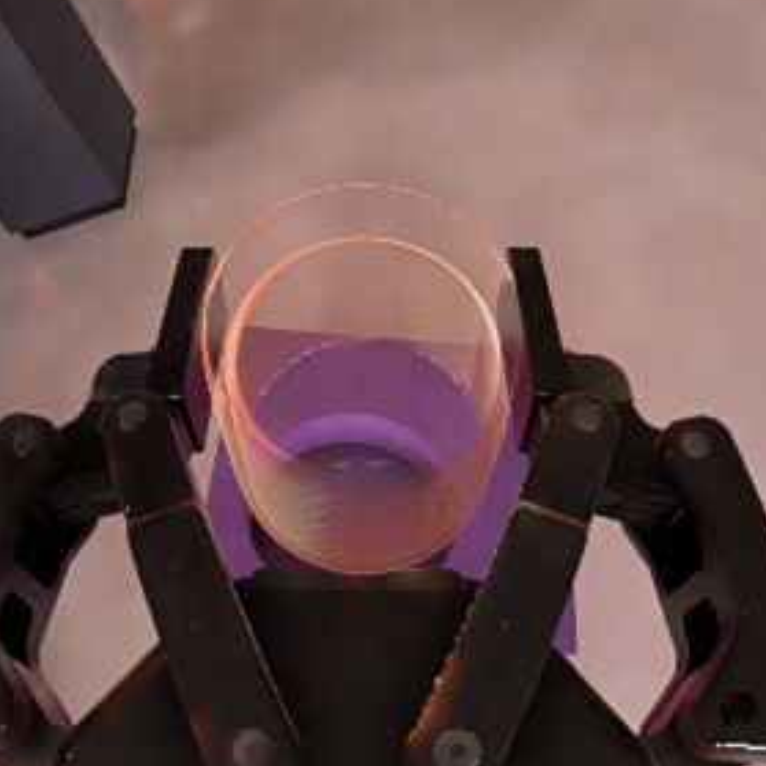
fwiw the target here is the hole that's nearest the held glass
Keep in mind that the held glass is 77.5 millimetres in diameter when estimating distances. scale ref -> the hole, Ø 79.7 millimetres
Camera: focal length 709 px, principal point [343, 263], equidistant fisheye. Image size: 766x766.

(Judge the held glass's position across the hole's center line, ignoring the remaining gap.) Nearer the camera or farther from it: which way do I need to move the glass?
Farther from it.
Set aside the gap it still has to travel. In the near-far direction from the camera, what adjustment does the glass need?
Move it farther from the camera.
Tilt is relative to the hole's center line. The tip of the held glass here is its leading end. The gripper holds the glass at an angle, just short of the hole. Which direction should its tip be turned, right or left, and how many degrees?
Left, 2 degrees
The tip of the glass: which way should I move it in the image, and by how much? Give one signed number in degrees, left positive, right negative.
2°
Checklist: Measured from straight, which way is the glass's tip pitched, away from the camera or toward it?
The tip is pitched 13° away from the camera.
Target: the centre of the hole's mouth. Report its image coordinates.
[353, 505]
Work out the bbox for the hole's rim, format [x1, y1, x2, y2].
[245, 414, 460, 607]
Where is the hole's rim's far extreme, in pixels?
[363, 414]
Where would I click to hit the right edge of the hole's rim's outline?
[460, 514]
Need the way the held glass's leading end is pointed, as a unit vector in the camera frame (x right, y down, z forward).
[0.03, 0.51, 0.86]
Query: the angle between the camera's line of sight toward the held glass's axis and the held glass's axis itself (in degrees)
16
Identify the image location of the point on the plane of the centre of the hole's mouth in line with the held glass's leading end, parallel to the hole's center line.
[356, 514]
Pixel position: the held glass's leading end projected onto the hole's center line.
[360, 437]
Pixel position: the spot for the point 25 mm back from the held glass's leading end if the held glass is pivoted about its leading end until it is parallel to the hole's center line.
[368, 405]
